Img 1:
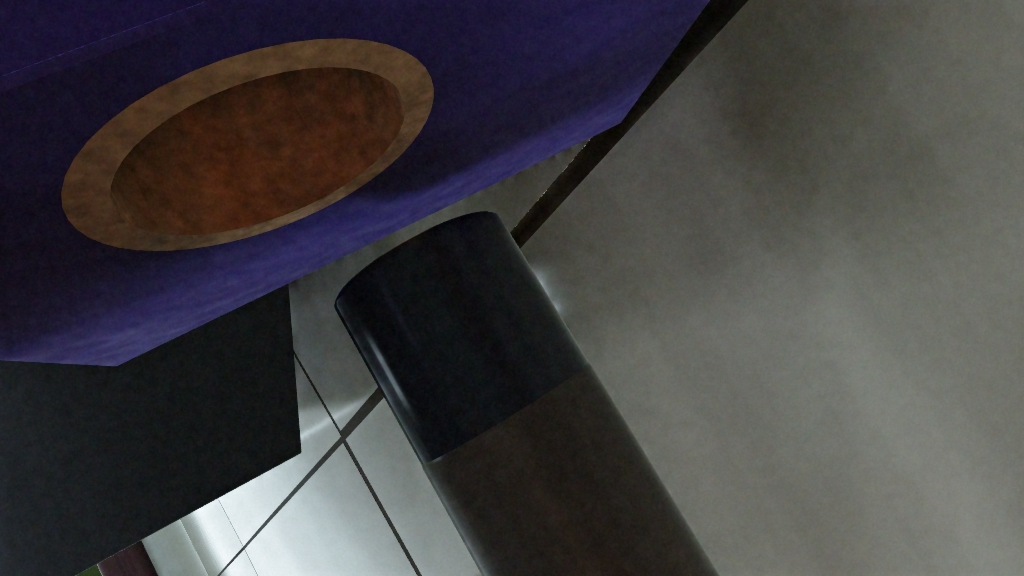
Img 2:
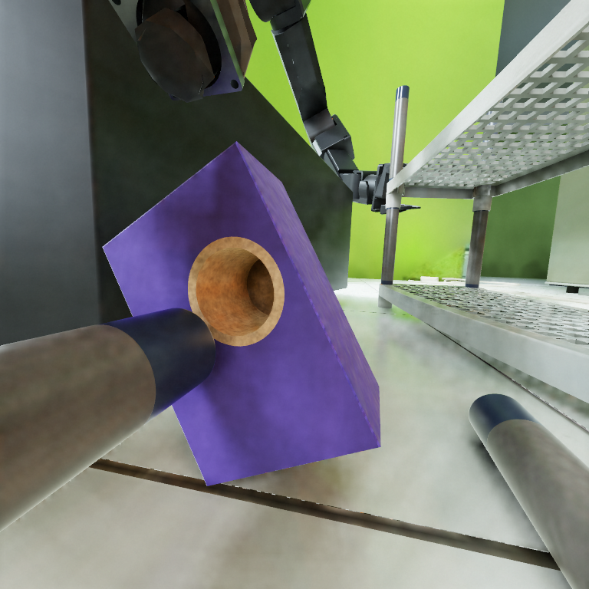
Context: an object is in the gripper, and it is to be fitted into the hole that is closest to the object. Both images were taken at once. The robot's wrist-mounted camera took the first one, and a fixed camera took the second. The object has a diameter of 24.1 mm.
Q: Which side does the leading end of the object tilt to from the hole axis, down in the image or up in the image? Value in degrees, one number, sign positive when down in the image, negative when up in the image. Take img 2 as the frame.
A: -1
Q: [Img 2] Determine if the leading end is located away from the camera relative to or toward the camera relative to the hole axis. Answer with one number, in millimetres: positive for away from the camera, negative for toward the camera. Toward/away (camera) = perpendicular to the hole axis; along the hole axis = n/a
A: 15
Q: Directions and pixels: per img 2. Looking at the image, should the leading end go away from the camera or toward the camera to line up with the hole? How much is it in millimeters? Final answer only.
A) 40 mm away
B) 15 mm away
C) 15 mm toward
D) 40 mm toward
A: C
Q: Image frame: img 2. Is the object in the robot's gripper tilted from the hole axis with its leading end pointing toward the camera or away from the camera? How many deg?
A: 3° away
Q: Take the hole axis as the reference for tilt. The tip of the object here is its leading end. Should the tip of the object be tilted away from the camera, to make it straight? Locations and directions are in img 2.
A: No
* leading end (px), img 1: [419, 262]
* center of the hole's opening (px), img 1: [275, 162]
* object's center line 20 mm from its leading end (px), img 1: [497, 396]
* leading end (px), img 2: [180, 347]
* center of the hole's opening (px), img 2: [232, 292]
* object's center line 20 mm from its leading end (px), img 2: [117, 376]
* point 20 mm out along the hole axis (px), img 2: [189, 300]
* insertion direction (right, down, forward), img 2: [0.31, -0.10, 0.95]
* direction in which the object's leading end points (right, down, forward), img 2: [0.25, -0.11, 0.96]
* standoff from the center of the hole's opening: 12 mm
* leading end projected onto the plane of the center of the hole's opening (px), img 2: [207, 336]
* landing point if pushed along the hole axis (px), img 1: [375, 180]
